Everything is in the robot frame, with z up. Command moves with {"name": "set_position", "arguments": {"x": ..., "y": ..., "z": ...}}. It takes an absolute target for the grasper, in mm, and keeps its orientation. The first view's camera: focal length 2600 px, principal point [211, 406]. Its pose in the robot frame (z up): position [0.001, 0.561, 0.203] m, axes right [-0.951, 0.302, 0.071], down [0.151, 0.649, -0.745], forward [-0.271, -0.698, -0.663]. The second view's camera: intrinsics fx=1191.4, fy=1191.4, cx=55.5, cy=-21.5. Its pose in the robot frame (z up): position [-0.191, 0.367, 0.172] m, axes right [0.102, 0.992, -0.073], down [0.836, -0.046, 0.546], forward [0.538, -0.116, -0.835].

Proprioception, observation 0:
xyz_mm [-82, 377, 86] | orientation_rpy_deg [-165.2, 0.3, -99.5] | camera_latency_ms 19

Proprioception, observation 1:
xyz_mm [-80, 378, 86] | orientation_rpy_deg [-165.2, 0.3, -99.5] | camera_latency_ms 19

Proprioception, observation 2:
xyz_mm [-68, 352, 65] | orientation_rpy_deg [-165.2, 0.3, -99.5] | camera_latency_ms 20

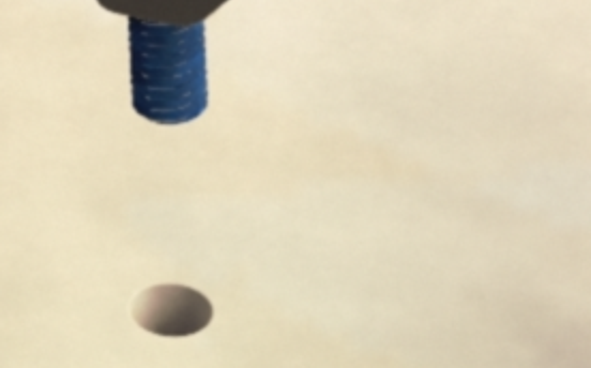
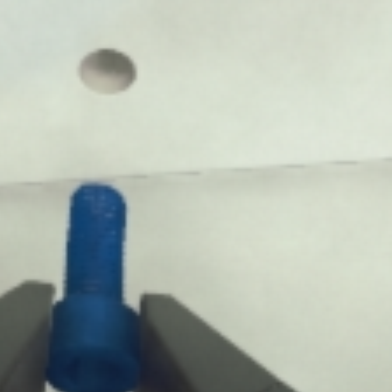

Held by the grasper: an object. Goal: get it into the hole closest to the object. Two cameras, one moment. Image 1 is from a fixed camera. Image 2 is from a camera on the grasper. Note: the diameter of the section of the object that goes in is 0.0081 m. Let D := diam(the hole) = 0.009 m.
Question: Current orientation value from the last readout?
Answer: [-165.2, 0.3, -99.5]

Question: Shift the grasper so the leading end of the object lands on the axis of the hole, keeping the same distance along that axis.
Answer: {"name": "set_position", "arguments": {"x": -70, "y": 352, "z": 65}}

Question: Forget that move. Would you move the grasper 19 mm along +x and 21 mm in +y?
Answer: {"name": "set_position", "arguments": {"x": -49, "y": 373, "z": 65}}
